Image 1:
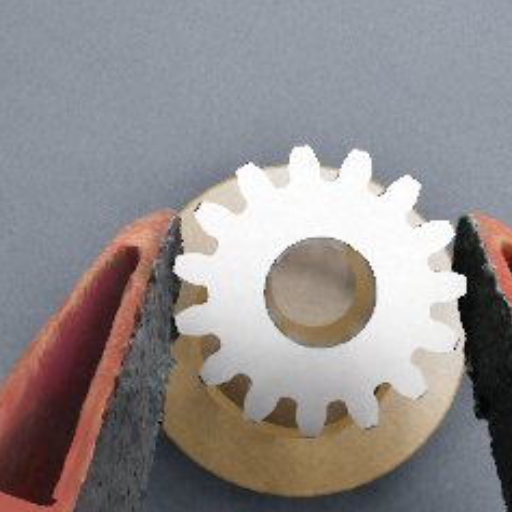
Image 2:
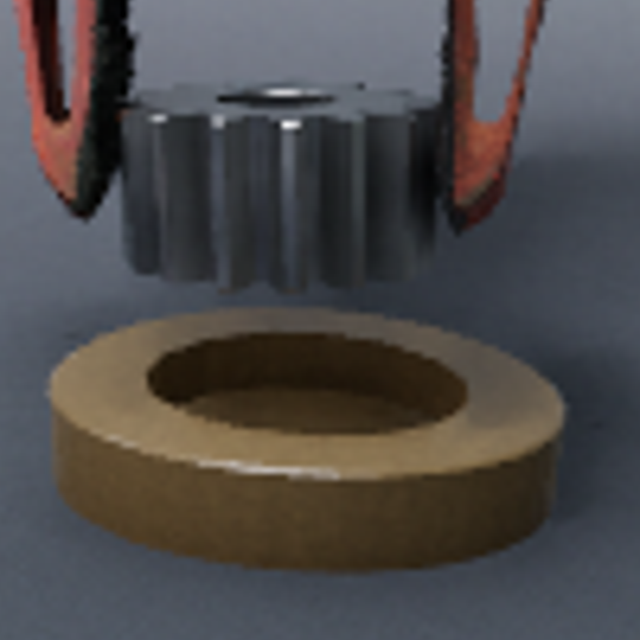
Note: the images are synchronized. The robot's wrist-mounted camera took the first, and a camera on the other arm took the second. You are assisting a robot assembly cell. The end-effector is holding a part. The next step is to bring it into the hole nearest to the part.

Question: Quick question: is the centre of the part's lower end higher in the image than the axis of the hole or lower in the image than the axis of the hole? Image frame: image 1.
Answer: Higher
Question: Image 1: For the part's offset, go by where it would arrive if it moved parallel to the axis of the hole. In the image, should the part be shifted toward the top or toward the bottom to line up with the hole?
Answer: Toward the bottom
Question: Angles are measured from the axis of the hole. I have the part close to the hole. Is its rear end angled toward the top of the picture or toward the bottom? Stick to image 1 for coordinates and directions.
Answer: Bottom
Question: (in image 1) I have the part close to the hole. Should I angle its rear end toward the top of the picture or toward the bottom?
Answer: Top
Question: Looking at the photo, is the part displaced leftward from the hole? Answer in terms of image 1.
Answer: No
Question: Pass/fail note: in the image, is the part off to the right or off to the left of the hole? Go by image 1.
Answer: Off to the right
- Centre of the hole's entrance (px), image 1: (297, 333)
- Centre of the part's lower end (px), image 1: (313, 284)
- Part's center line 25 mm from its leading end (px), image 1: (320, 292)
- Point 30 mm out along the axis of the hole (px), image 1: (292, 346)
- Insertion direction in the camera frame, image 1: [0.02, 0.25, 0.97]
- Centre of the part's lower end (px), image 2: (281, 258)
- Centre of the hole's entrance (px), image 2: (307, 380)
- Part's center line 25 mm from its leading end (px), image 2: (276, 100)
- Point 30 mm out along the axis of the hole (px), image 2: (313, 204)
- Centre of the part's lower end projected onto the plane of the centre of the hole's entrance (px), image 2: (277, 401)
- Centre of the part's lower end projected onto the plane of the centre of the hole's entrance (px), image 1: (314, 285)
